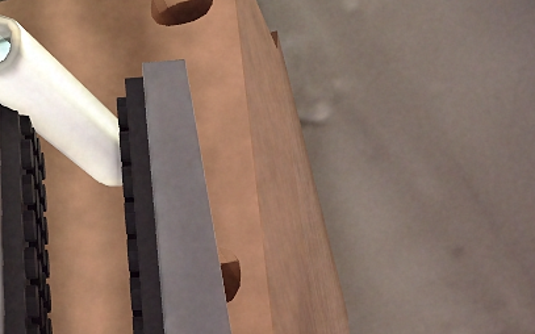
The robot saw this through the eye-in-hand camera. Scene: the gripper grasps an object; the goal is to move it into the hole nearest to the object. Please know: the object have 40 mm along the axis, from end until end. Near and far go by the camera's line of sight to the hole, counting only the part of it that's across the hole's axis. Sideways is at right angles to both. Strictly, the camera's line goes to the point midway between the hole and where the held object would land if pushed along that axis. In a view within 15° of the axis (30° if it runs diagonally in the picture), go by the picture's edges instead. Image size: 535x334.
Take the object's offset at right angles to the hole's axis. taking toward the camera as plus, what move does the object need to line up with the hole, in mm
+4.0 mm
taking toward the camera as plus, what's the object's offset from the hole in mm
-4.0 mm
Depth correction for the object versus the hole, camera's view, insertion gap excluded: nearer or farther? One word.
nearer
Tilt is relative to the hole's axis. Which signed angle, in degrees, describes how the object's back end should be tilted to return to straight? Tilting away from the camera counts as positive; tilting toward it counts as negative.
+13.2°
